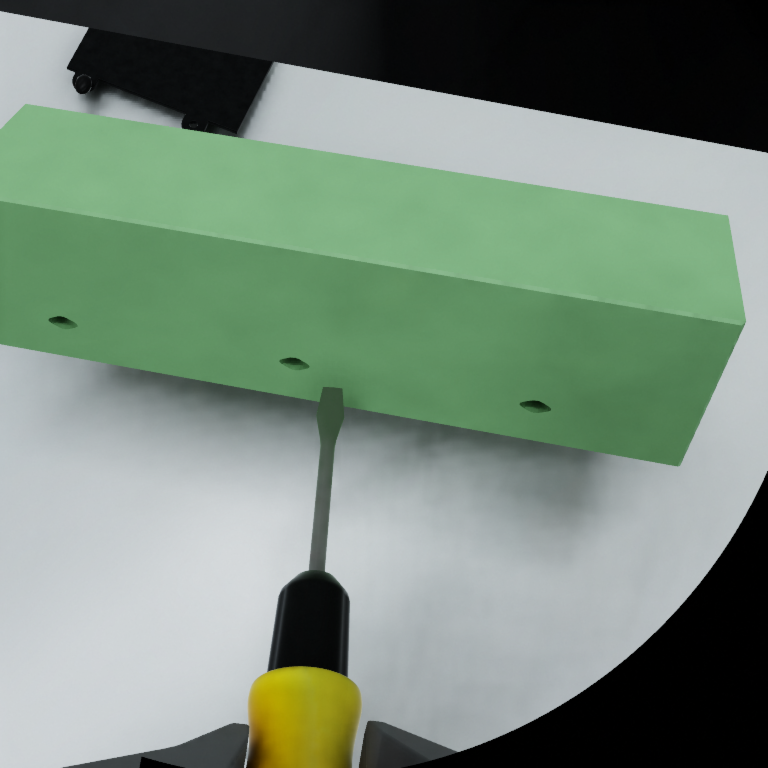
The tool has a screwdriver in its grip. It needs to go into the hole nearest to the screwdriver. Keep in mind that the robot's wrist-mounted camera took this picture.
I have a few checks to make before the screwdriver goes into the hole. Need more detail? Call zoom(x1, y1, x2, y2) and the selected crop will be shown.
zoom(240, 300, 450, 510)
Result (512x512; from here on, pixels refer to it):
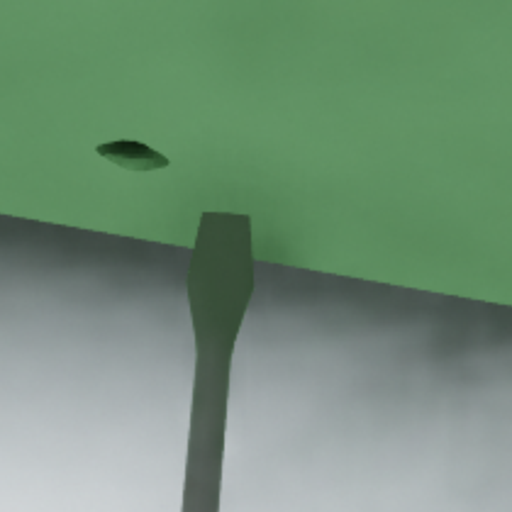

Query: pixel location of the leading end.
(226, 214)

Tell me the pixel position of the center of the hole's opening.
(132, 155)

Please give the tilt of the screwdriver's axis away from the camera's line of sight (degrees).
46°

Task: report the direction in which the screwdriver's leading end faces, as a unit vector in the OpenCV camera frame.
[0.02, -0.71, 0.71]

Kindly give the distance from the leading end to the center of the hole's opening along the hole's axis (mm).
8 mm

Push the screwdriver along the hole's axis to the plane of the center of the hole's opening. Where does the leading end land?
(245, 154)

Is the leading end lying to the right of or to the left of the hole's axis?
right

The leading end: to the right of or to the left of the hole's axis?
right

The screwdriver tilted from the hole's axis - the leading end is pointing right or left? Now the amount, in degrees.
left, 9°

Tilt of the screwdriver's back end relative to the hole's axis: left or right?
right

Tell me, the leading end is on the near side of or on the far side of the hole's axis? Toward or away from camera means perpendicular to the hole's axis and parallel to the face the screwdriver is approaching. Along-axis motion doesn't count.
near side

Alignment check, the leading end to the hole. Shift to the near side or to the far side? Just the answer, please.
far side
